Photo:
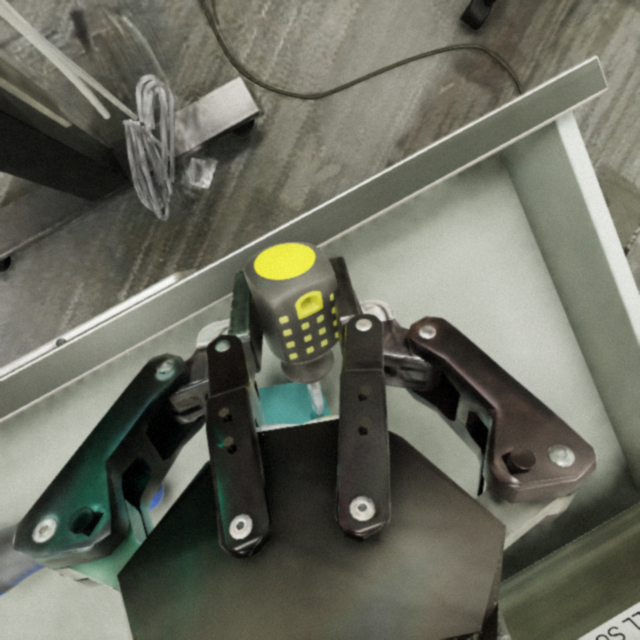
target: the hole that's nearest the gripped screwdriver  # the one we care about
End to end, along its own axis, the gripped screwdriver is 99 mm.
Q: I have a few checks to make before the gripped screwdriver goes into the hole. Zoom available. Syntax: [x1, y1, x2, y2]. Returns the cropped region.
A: [290, 350, 390, 450]
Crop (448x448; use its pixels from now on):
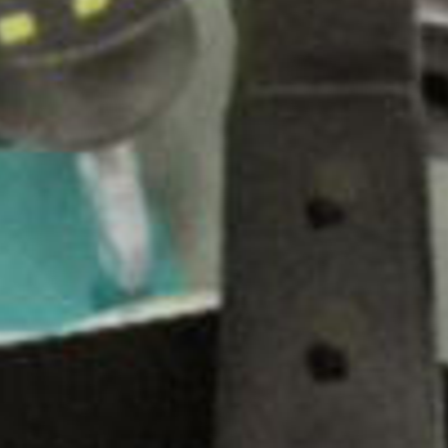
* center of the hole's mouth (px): x=124, y=301
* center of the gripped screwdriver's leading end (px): x=133, y=284
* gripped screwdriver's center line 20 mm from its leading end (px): x=109, y=181
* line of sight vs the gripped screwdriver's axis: 33.8 degrees
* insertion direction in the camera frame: [-0.08, 0.74, 0.66]
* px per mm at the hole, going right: 8.6
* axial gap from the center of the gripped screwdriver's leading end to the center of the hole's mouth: 3.1 mm
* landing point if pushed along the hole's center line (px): x=131, y=300
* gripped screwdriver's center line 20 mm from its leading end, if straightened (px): x=147, y=174
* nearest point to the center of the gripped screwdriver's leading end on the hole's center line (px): x=126, y=285
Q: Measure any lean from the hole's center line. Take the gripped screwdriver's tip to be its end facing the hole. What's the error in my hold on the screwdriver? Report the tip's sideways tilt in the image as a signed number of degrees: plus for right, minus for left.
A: 11.3°
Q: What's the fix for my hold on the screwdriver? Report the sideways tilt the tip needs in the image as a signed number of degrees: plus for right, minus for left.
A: -11.3°
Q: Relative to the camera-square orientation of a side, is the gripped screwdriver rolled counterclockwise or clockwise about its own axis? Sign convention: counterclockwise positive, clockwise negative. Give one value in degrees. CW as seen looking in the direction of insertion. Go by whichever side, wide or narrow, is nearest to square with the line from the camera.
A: +28.5
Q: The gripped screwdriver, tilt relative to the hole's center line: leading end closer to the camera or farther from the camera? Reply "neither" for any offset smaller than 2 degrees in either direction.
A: farther
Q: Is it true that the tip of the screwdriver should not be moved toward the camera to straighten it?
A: No
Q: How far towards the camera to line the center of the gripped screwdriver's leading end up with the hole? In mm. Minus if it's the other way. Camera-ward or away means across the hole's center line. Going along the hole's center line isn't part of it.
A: +0.2
